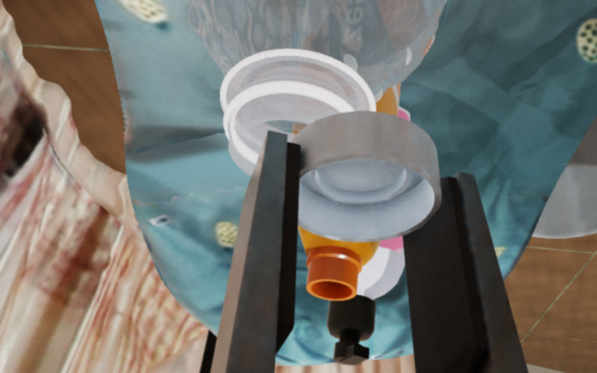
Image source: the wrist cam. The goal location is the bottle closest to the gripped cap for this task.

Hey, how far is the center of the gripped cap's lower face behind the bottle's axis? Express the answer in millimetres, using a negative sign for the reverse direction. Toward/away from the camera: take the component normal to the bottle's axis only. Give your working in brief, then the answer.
Leading end at (360, 158), bottle at (289, 155)
Gap along the axis ≈ 3.5 mm
Pushed straight on, it lands at (361, 146)
Its miss has a component of 17.4 px toward the viewer
Scale that way ≈ 2.55 px/mm
Offset = 17.4 / 2.55 = 6.8 mm
So: -6.8
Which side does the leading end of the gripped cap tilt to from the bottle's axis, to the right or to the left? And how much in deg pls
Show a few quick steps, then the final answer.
Leading end at (360, 158)
10 mm back along its center line: (360, 195)
If it were straight, that would be at (357, 195)
The difference has a component of 3.5 px to the right
At about 4.6 px/mm, that's 3.5 / 4.6 = 0.8 mm
Its tail end leans asin(0.8 / 10) = 5° that way, so its leading end points to the left
So: left, 5°
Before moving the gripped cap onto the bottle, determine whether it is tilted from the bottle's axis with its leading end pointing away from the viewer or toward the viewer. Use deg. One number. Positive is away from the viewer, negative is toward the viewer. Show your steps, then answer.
If it were straight, the gripped cap would be seen about 53° from end-on
It's seen about 52° from end-on
Its tail end leans 53 - 52 = 1° toward the viewer, so its leading end points away from the viewer
So: +1
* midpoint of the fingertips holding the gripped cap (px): (355, 189)
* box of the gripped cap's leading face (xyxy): [285, 107, 436, 199]
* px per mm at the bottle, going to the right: 4.1
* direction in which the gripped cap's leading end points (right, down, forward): [0.05, -0.82, 0.57]
